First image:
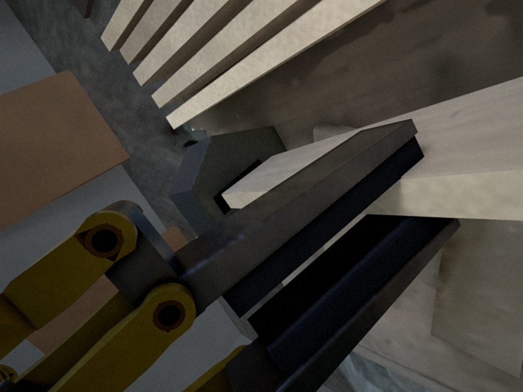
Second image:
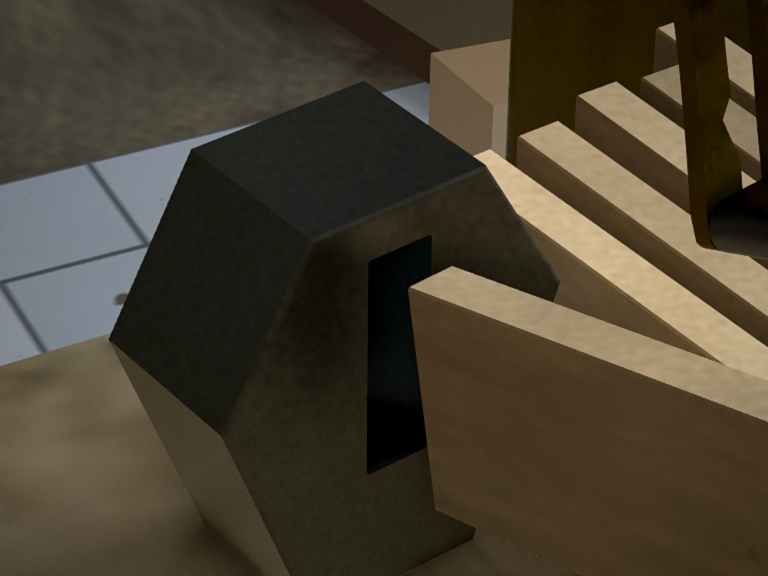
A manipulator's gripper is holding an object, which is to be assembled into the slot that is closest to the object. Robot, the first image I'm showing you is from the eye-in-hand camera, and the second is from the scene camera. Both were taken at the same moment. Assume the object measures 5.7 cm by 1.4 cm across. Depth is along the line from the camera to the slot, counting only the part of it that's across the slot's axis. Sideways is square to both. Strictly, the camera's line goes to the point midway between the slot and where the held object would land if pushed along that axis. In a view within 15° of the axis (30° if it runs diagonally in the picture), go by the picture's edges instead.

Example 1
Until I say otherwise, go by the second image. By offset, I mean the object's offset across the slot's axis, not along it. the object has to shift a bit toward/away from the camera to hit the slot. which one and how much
toward, 2 mm

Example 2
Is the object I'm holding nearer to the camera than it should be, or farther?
It's farther than it should be.

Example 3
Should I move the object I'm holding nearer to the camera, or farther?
I should move it nearer.

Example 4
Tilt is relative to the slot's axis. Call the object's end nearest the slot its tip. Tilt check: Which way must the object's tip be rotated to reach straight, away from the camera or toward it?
The tip must be rotated 6° toward the camera.

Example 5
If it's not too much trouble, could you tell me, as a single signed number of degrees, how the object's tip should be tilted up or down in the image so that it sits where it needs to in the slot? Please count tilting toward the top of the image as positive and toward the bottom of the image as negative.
+11°
